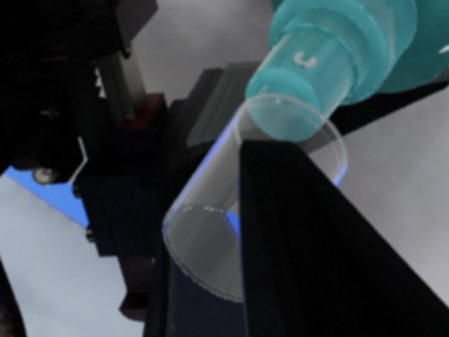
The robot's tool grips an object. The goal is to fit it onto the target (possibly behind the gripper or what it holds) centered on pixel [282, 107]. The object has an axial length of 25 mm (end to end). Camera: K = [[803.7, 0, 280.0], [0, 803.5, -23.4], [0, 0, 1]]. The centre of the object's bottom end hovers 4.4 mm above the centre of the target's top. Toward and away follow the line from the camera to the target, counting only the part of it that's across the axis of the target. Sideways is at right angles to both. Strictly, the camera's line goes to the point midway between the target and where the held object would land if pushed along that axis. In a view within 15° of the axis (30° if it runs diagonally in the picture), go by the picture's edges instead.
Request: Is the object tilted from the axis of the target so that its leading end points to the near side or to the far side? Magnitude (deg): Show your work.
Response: Leading end at [289, 142]
20 mm back along its center line: [235, 230]
If it were straight, that would be at [238, 217]
The difference has a component of 13.5 px to the far side
At about 4.8 px/mm, that's 13.5 / 4.8 = 2.8 mm
Its tail end leans asin(2.8 / 20) = 8° that way, so its leading end points to the near side
Answer: near side, 8 deg

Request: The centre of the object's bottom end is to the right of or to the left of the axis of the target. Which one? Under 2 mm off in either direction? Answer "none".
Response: right

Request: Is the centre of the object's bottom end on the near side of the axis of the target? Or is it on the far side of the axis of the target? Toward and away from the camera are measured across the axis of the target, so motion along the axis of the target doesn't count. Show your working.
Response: Leading end at [289, 142], target at [282, 107]
Gap along the axis ≈ 4.4 mm
Pushed straight on, it lands at [299, 128]
Its miss has a component of 7.1 px to the far side
Scale that way ≈ 4.56 px/mm
Offset = 7.1 / 4.56 = 1.6 mm
Answer: far side

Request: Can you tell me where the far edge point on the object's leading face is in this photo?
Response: [266, 173]

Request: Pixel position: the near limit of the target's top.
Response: [302, 78]

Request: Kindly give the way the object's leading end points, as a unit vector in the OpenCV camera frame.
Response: [0.41, -0.49, 0.77]
